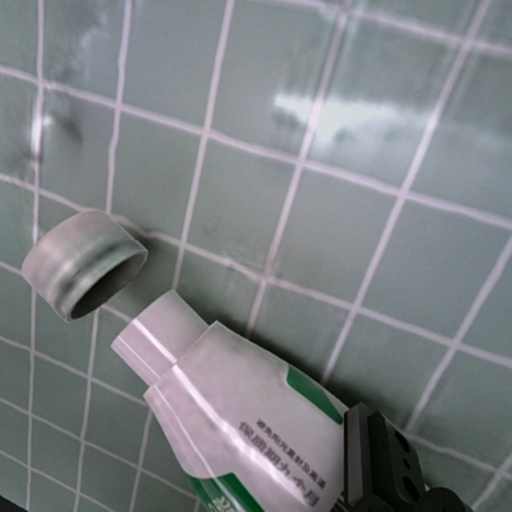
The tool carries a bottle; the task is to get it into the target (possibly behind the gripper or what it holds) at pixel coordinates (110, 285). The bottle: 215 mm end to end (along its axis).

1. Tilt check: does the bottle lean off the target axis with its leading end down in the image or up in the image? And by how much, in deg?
Up, 1°

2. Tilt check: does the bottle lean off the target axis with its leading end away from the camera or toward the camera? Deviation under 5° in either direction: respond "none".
none
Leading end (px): [143, 317]
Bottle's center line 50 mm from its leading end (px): [236, 412]
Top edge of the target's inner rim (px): [144, 255]
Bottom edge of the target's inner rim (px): [72, 319]
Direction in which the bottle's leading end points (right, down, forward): [-0.71, -0.71, 0.02]
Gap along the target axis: 17.0 mm
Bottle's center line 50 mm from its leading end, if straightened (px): [238, 409]
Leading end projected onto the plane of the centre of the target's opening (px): [111, 286]
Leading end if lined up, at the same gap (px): [142, 317]
